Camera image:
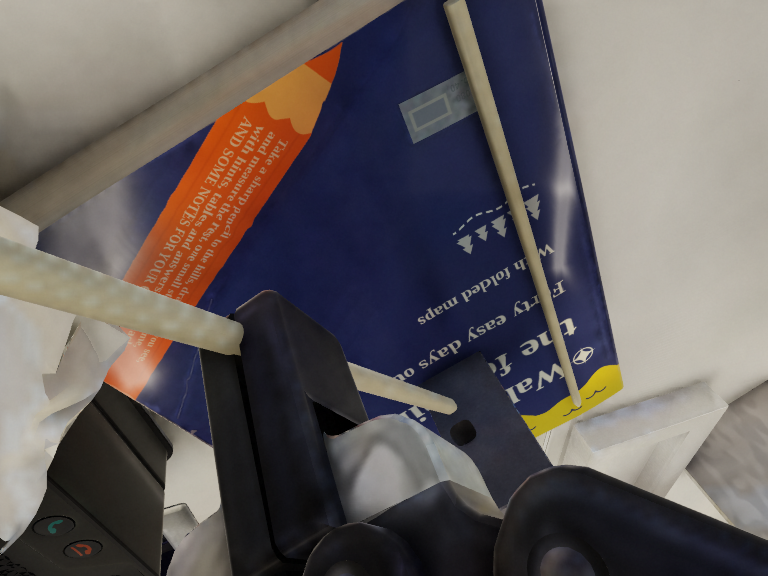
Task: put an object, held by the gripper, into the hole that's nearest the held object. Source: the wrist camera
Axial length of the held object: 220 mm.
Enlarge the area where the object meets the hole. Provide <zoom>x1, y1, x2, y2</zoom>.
<zoom>370, 340, 500, 470</zoom>
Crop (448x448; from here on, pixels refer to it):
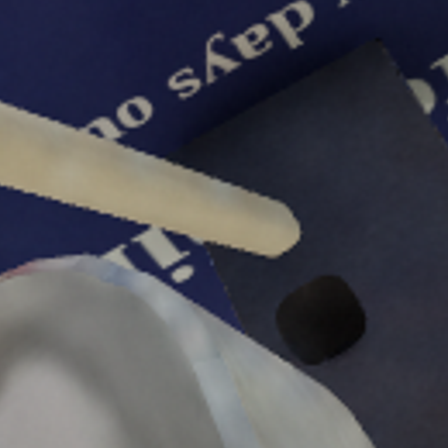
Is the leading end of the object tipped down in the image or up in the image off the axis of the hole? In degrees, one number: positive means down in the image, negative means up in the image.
-23
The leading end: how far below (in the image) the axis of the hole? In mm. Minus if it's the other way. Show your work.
Leading end at (274,229), hole at (320,319)
Gap along the axis ≈ 20.2 mm
Pushed straight in, it lands at (329,309)
Its miss has a component of 8.5 px up in the image
Scale that way ≈ 7.93 px/mm
Offset = 8.5 / 7.93 = 1.1 mm
Answer: -1.1
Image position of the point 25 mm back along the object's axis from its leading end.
(212,209)
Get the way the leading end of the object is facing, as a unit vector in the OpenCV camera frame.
[0.36, 0.29, 0.89]
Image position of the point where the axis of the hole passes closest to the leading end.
(265,240)
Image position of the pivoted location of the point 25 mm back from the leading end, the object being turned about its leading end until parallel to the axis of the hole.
(195,113)
